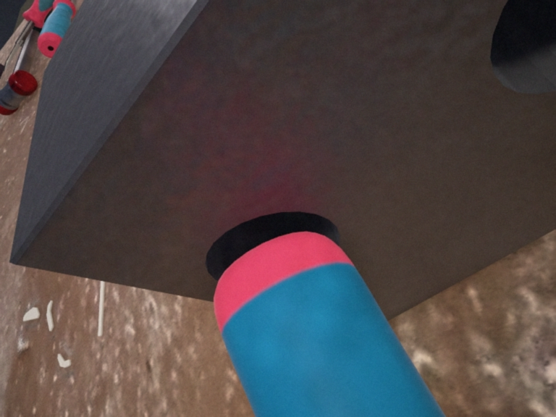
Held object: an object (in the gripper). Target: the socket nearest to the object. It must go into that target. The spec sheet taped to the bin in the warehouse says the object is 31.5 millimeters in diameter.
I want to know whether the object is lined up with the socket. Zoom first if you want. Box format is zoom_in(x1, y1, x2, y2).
zoom_in(90, 107, 400, 417)
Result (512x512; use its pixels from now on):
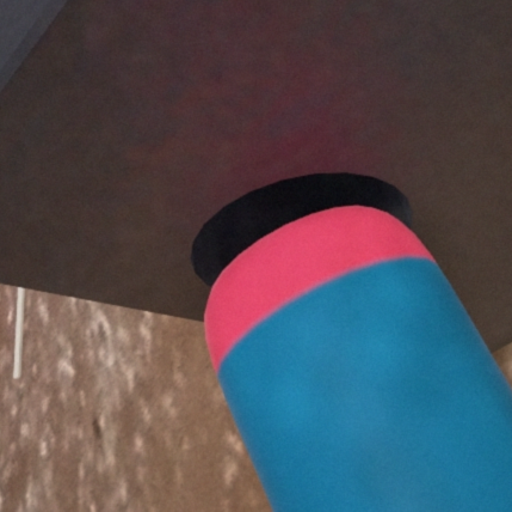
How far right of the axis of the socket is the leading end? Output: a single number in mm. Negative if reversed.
-1.4
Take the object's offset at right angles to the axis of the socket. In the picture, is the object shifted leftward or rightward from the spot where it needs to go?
It's shifted leftward.
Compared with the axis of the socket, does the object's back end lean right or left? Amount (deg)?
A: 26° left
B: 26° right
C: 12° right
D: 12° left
C
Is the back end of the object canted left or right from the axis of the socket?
Right
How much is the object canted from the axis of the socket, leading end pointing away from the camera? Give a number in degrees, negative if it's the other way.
-5
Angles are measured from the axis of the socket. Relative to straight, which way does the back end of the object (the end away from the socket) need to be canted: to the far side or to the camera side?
Camera side
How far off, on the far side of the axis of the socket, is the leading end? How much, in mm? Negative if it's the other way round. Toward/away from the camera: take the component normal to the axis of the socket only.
-3.4
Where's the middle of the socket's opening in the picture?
(303,243)
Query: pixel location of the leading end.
(298,260)
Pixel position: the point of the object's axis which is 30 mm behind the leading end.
(406,474)
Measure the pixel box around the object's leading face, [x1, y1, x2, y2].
[203, 197, 386, 315]
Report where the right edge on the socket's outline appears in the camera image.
(412,216)
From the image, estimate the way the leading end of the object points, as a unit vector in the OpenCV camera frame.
[-0.42, -0.76, 0.49]
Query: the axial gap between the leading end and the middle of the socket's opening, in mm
4.5 mm
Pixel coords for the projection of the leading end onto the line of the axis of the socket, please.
(310,270)
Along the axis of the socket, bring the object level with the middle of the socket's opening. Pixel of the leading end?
(291,233)
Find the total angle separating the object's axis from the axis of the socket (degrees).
14°
